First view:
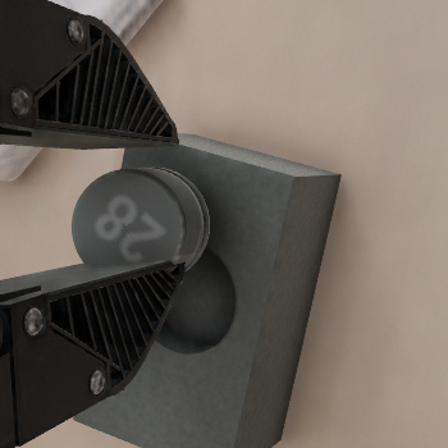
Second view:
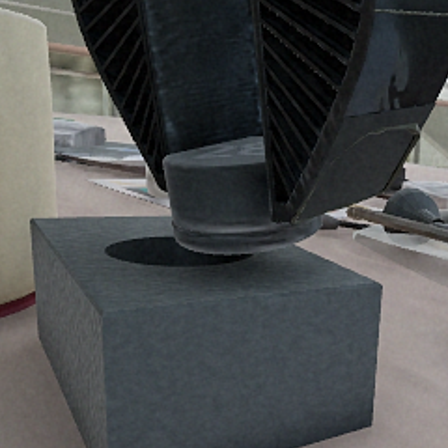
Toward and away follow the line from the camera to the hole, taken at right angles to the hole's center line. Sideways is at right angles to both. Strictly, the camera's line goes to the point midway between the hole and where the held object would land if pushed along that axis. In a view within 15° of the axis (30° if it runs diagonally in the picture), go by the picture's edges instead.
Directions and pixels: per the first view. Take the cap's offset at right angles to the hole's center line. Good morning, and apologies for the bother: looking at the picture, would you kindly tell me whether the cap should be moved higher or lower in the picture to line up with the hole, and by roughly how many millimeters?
Lower, by 21 mm
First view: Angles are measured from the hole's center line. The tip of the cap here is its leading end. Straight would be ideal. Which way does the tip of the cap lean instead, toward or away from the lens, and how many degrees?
Away from the lens, 12°
